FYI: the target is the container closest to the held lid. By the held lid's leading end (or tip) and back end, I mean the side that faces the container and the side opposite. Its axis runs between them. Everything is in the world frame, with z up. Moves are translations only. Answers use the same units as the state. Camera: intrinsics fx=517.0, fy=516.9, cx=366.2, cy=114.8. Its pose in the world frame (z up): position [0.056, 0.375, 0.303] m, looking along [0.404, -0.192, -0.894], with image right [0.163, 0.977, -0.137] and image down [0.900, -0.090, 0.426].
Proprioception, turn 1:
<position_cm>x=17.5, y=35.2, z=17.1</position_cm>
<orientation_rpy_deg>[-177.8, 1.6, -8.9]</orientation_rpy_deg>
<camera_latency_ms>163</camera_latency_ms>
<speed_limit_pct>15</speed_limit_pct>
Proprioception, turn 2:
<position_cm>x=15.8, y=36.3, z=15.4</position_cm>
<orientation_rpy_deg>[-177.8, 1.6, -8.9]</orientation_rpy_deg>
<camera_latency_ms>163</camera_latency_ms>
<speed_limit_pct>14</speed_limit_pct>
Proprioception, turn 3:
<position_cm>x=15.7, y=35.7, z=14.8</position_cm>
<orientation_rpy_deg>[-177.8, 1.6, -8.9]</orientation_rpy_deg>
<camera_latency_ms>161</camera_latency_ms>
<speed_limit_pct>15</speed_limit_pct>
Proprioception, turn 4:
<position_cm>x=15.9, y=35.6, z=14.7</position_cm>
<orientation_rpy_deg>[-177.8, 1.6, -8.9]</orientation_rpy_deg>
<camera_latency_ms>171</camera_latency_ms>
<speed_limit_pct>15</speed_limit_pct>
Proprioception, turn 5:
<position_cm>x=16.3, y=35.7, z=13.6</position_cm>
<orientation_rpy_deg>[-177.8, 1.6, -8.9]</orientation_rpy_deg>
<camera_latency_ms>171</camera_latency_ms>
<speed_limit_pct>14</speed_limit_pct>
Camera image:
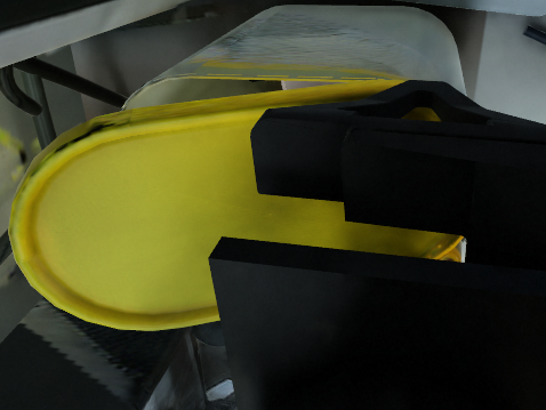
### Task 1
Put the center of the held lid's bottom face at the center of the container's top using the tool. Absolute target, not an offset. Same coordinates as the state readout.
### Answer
x=16.7, y=35.5, z=10.4
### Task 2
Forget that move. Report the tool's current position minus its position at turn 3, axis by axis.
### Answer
x=0.6, y=0.0, z=-1.2
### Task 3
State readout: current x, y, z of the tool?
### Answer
x=16.3, y=35.7, z=13.6
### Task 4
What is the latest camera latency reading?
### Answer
171 ms
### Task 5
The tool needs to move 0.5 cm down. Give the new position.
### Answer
x=16.3, y=35.7, z=13.1
